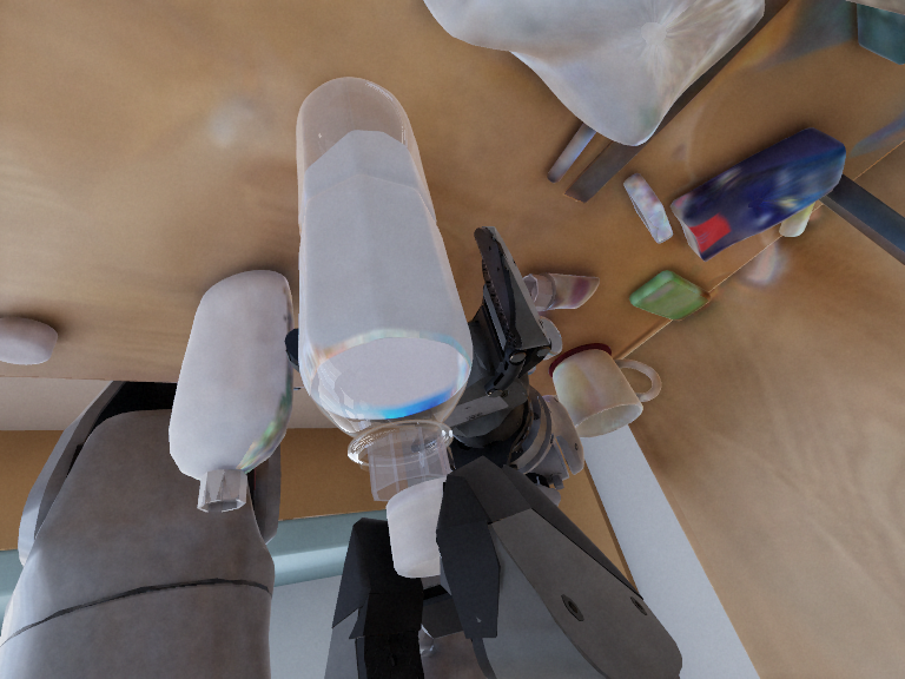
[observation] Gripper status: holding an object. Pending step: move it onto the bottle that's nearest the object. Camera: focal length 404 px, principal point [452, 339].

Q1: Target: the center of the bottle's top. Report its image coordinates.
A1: [412, 488]

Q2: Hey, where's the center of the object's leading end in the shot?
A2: [438, 496]

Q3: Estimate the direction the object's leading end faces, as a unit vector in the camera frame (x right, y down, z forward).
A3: [-0.21, -0.76, 0.61]

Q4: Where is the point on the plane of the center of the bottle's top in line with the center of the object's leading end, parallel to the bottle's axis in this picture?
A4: [435, 483]

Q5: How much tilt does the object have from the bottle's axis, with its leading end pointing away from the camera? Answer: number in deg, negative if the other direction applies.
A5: +4

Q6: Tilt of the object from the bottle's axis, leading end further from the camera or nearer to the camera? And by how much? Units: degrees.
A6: 4° further

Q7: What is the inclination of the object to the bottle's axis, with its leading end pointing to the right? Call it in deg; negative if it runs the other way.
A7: 0
